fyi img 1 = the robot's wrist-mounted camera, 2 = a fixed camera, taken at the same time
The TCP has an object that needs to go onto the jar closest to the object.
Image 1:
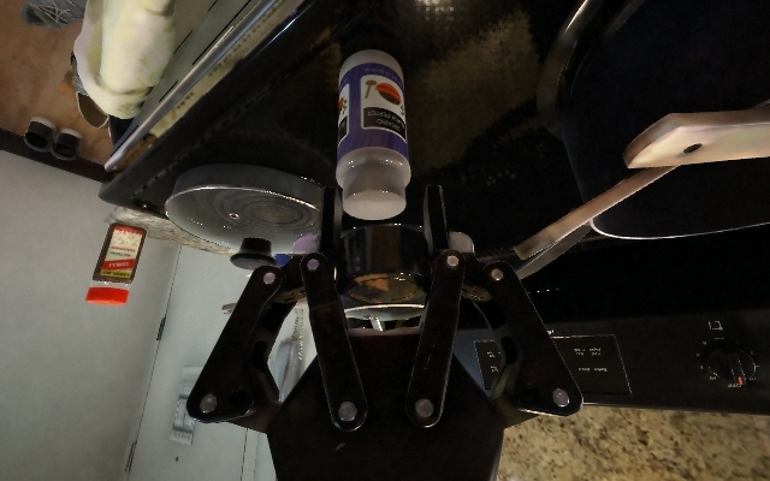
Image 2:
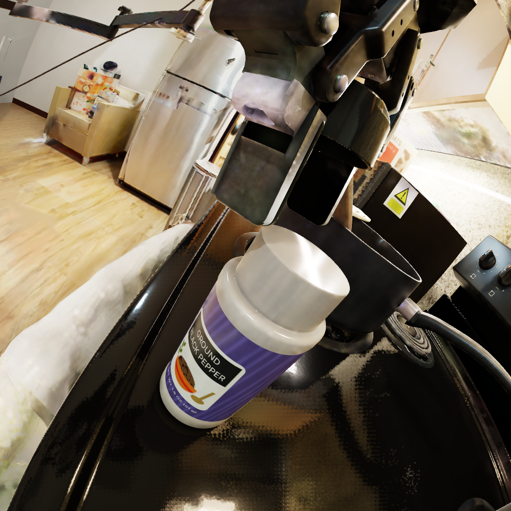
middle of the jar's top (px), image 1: (374, 206)
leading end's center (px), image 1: (382, 248)
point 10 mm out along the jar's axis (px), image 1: (374, 221)
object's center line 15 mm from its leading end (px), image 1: (383, 277)
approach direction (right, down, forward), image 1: [-0.03, -0.93, 0.36]
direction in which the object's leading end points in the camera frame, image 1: [-0.04, -0.88, 0.48]
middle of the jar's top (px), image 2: (307, 256)
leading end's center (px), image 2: (317, 143)
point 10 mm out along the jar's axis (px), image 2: (324, 234)
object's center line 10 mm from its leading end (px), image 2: (327, 120)
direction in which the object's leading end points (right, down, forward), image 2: [-0.41, 0.84, 0.35]
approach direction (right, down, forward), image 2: [-0.50, 0.76, 0.41]
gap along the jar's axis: 3.54 cm
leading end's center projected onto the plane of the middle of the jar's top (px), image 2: (268, 218)
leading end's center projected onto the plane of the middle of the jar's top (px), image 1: (380, 186)

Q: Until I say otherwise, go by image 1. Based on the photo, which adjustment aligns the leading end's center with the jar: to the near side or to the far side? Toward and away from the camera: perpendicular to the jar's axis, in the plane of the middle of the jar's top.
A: far side

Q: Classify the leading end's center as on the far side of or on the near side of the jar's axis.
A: near side

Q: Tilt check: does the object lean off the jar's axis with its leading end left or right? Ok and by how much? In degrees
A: 0°

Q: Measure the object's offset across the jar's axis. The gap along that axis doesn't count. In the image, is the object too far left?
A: No

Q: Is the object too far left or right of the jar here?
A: right

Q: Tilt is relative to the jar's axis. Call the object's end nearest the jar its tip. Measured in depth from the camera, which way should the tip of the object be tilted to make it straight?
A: Toward the camera

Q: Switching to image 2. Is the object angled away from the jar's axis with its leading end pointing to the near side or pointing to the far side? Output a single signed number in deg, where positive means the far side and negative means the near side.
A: -3

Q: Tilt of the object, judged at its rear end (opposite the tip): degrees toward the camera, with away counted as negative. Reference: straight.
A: -3°
